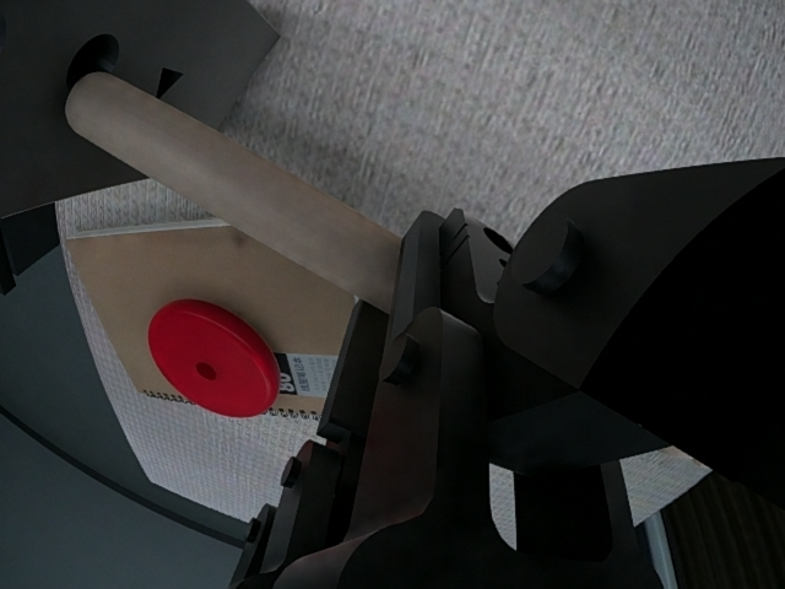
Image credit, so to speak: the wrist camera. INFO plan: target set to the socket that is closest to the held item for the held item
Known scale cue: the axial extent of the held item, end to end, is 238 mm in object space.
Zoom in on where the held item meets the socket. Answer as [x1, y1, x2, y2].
[0, 0, 260, 260]
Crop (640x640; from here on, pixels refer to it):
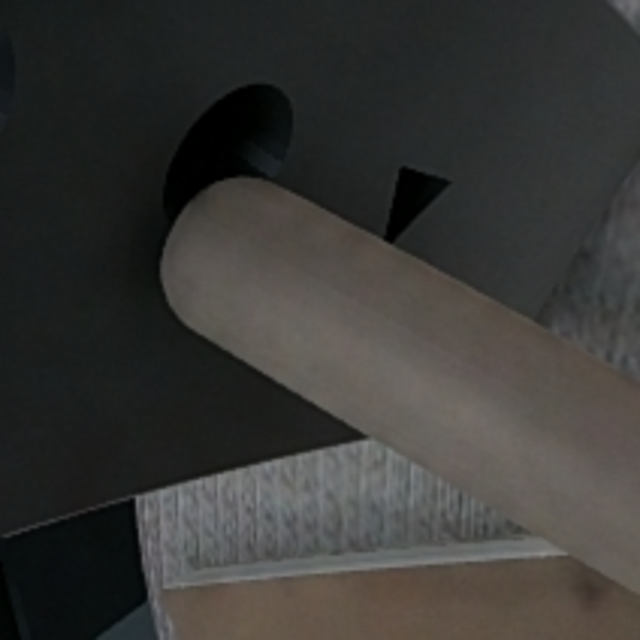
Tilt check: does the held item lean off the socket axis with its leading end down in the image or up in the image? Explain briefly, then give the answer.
Leading end at [200, 237]
30 mm back along its center line: [426, 357]
If it were straight, that would be at [409, 388]
The difference has a component of 35.6 px up in the image
At about 12.02 px/mm, that's 35.6 / 12.02 = 3.0 mm
Its rear end leans asin(3.0 / 30) = 6° that way, so its leading end points down in the image
=> Down
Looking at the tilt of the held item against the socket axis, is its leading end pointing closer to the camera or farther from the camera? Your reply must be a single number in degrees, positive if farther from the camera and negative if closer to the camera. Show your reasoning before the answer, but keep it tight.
If it were straight, the held item would be seen about 50° from end-on
It's seen about 49° from end-on
Its rear end leans 50 - 49 = 1° closer to the camera, so its leading end points farther from the camera
=> 1
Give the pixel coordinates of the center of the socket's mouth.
[229, 162]
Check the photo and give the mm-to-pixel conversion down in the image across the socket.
11.0
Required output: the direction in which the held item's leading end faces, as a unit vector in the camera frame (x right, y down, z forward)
[-0.85, -0.47, -0.22]
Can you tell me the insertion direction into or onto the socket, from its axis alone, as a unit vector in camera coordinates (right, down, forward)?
[-0.80, -0.55, -0.24]
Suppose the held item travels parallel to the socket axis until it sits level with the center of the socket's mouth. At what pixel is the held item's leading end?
[191, 231]
